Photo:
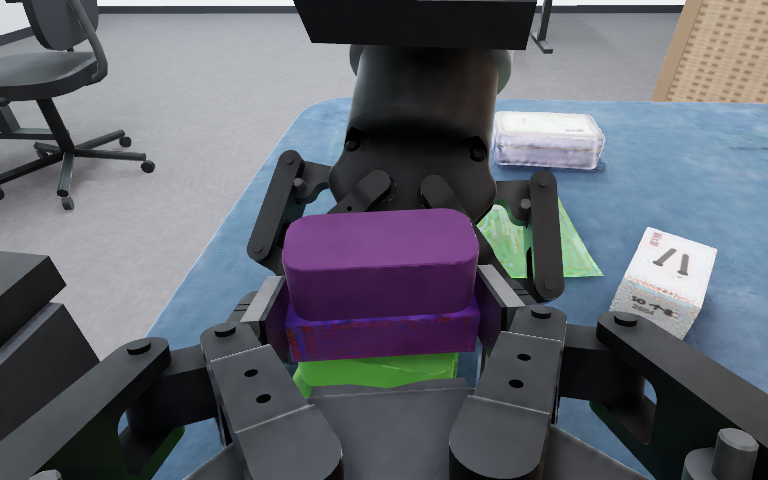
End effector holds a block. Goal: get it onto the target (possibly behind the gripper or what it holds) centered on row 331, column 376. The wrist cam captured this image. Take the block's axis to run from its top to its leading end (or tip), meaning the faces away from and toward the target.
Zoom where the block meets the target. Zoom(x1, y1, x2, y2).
zoom(220, 160, 540, 480)
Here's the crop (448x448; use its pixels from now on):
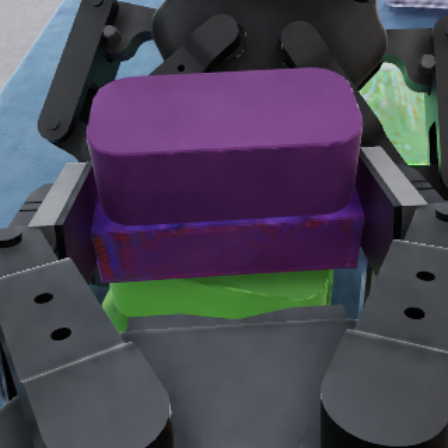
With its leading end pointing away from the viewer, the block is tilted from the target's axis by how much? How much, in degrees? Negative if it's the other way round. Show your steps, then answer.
If it were straight, the block would be seen about 42° from end-on
It's seen about 41° from end-on
Its top leans 42 - 41 = 1° toward the viewer, so its leading end points away from the viewer
So: 1
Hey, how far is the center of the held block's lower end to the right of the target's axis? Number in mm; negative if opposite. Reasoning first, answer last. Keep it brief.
Leading end at (227, 228), target at (218, 240)
Gap along the axis ≈ 2.8 mm
Pushed straight on, it lands at (227, 235)
Its miss has a component of 9.1 px to the right
Scale that way ≈ 3.69 px/mm
Offset = 9.1 / 3.69 = 2.5 mm
So: 2.5
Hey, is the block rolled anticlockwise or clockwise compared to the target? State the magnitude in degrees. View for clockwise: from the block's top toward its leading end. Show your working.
Across its leading end, its midline runs from (108, 235) to (346, 222)
Matched to the target, that would run from (115, 210) to (348, 248)
So it's rolled about 16° anticlockwise
So: anticlockwise, 16°
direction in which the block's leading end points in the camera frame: [0.02, 0.79, 0.62]
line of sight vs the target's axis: 41°
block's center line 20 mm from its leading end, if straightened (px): (226, 174)
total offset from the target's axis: 2.9 mm
